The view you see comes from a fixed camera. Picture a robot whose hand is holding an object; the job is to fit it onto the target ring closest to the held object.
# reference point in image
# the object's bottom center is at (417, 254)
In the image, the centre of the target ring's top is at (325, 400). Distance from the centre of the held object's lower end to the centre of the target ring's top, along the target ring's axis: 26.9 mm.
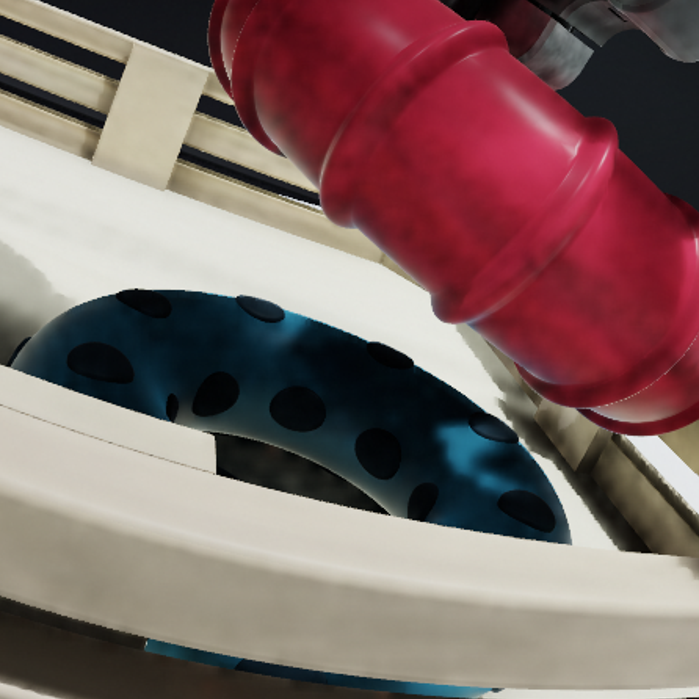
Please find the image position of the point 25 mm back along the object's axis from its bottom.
(524, 131)
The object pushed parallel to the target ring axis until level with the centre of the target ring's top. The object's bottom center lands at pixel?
(351, 401)
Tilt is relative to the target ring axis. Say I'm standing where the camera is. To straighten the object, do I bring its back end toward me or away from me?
Toward
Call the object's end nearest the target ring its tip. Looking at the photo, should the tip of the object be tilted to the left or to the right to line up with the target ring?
To the right.
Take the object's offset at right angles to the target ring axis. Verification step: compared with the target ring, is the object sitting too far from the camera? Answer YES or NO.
YES
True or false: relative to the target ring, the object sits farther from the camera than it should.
True
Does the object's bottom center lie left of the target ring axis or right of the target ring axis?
Right
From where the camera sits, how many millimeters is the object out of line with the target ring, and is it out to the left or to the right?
4 mm, to the right
